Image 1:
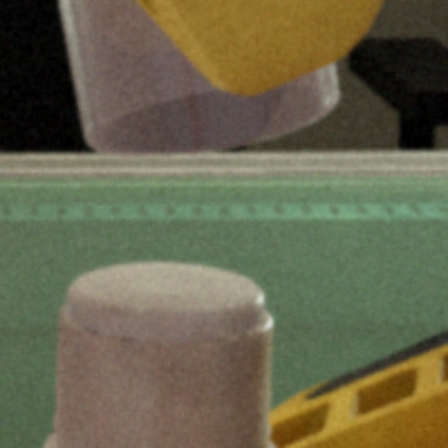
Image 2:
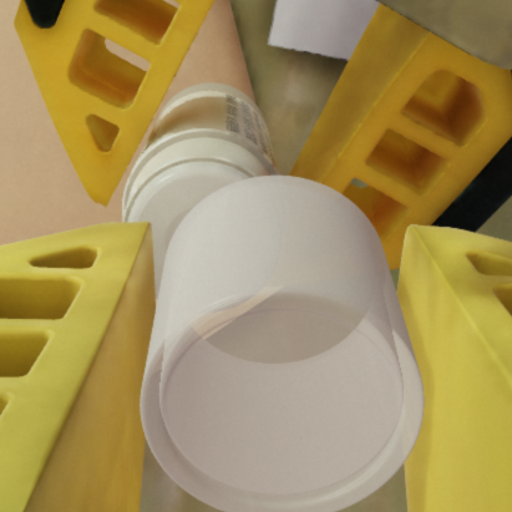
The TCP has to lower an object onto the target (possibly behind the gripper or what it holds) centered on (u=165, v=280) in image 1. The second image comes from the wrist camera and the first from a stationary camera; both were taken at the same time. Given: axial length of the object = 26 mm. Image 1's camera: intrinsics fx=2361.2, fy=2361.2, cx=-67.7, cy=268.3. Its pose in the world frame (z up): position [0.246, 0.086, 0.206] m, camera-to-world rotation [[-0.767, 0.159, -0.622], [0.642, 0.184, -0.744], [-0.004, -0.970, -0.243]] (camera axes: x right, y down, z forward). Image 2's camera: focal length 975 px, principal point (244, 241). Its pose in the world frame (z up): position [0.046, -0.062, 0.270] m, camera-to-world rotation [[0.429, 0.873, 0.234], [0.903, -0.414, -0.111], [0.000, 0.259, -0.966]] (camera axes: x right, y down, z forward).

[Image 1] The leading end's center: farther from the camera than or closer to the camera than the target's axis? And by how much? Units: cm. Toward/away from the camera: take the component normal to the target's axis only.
Closer, 0.83 cm
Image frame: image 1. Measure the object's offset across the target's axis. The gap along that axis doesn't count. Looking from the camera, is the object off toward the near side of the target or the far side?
Near side
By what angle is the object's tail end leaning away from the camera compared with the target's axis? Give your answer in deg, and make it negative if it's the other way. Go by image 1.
-3.9
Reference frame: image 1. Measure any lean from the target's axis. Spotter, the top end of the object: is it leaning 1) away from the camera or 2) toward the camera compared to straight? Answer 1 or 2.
2
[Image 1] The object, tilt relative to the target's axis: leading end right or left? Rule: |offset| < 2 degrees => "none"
Right
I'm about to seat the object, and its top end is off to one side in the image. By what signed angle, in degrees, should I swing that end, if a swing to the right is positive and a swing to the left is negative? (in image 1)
10.6°
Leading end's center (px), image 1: (211, 119)
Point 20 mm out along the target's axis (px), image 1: (168, 91)
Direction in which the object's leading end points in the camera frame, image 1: [0.19, 0.94, 0.28]
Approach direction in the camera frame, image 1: [0.00, 0.97, 0.24]
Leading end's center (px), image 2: (274, 276)
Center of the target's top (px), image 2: (200, 243)
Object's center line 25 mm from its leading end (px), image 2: (281, 406)
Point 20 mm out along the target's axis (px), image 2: (193, 289)
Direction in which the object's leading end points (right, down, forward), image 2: [0.00, -0.44, 0.90]
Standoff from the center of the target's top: 1.86 cm
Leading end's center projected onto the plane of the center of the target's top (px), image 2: (270, 235)
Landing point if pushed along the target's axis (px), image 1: (206, 301)
